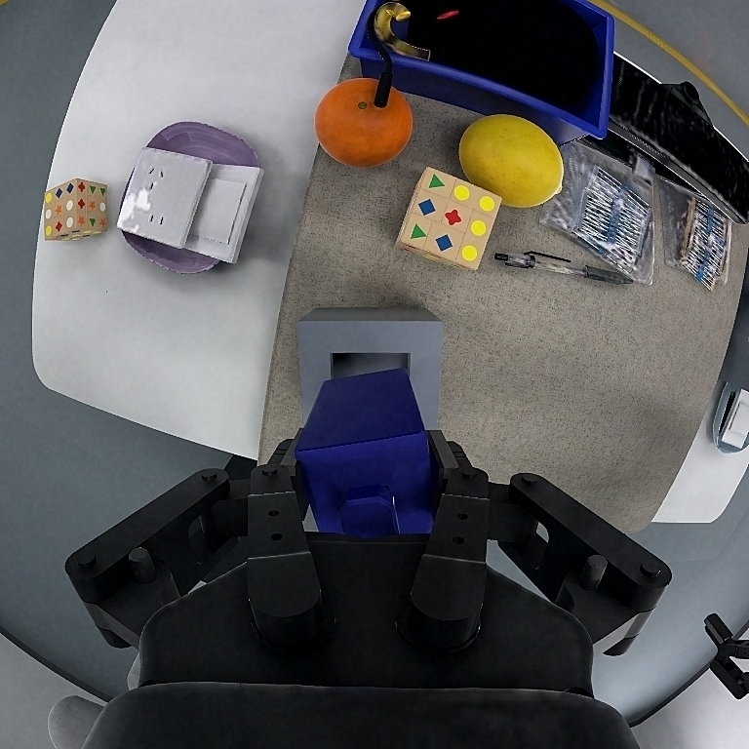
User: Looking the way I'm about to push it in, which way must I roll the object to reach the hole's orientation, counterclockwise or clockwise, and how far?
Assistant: Clockwise, 10.1°.
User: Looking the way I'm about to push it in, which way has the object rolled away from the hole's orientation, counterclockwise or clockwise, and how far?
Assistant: Counterclockwise, 10.1°.
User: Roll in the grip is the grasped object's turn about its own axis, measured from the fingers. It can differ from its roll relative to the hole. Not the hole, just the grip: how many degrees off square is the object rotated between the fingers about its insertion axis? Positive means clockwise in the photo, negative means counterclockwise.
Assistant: -10.7°
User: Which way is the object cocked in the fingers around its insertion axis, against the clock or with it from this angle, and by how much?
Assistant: Against the clock, 10.7°
